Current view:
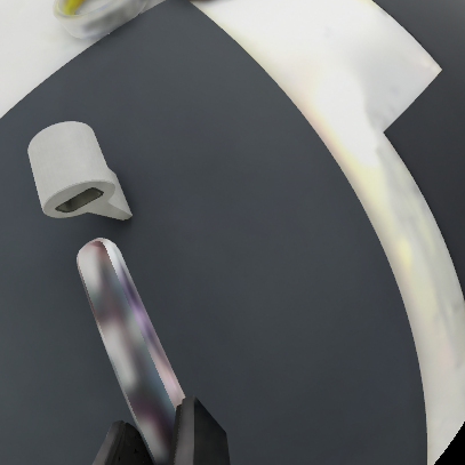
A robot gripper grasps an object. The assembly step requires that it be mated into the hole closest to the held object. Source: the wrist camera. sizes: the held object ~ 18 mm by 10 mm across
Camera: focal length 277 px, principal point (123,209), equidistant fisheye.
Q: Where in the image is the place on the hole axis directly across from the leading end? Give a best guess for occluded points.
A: (95,247)
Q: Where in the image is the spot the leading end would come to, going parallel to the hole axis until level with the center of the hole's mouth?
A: (76,195)
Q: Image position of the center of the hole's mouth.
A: (79,201)
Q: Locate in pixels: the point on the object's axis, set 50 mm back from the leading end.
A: (136,354)
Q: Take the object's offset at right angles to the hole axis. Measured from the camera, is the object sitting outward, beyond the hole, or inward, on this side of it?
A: Inward
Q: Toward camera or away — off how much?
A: 7 mm toward the camera.
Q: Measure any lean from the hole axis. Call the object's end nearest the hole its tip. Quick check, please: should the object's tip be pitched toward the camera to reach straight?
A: Yes
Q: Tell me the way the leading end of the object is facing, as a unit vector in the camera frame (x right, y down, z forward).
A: [-0.35, -0.72, 0.59]
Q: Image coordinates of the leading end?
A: (93,244)
